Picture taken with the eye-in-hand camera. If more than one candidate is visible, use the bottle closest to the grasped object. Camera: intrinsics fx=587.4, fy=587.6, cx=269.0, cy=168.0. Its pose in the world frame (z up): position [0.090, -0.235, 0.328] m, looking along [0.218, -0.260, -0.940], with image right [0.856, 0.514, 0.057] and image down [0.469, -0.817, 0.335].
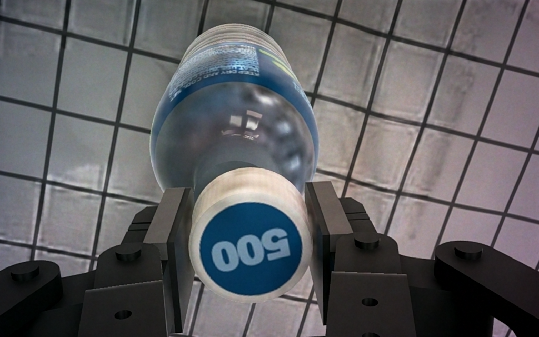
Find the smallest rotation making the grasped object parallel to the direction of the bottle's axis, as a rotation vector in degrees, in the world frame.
[1, 2, 0]

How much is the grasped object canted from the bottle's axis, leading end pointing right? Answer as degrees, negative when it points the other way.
1

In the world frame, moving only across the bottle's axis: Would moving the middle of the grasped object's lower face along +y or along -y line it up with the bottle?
-y

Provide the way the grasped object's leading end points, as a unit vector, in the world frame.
[0.03, -0.02, -1.00]

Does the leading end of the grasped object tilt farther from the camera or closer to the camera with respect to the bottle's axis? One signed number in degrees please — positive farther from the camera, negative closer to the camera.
2

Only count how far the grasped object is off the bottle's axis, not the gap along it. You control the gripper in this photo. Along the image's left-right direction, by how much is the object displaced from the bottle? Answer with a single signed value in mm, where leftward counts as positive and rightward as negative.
-3.9 mm

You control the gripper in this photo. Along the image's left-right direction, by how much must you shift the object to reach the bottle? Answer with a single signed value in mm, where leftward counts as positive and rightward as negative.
+3.9 mm

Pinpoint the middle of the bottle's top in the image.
(235, 201)

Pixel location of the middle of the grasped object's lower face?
(250, 222)

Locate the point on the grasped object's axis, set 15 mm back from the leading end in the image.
(251, 246)

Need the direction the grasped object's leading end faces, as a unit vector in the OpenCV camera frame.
[-0.04, -0.30, 0.95]

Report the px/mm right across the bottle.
3.4

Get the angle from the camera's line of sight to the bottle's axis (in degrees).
23°

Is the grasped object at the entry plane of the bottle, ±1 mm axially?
No

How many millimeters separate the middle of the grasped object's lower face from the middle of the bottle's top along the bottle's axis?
14.9 mm

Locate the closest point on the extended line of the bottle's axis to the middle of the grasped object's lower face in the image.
(235, 222)

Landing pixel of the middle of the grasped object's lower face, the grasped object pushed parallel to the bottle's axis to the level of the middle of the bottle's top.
(249, 201)

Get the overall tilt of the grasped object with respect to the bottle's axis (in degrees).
2°
